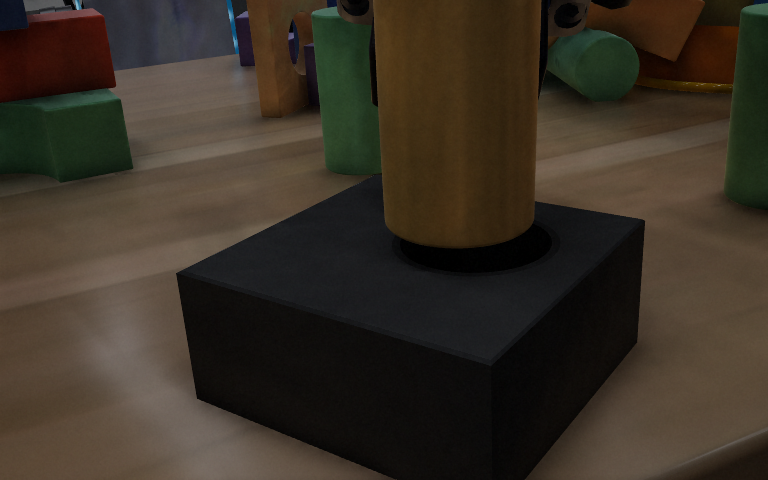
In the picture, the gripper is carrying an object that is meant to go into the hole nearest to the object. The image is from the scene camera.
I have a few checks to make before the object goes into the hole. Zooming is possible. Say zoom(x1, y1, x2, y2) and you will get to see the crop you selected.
zoom(240, 0, 710, 470)
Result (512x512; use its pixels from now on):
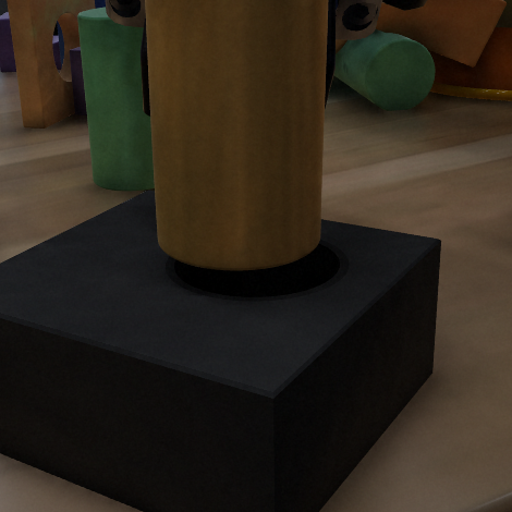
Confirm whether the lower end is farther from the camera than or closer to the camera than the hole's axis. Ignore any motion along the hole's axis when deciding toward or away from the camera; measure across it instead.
closer
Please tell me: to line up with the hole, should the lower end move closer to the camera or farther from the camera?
farther
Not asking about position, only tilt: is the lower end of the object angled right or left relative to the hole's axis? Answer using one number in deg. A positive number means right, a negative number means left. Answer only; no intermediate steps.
-0.4
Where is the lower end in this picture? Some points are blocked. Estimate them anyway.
(238, 239)
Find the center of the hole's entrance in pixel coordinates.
(256, 262)
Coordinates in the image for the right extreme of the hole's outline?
(339, 261)
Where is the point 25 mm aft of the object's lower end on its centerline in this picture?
(236, 135)
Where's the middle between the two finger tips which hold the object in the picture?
(234, 96)
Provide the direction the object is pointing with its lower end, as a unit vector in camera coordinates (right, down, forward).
[0.05, 0.92, 0.40]
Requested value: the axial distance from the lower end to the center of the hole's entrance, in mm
7
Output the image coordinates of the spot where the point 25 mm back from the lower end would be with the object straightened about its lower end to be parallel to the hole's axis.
(236, 135)
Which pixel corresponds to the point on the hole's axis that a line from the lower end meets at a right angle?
(255, 236)
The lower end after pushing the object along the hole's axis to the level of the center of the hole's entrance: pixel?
(239, 265)
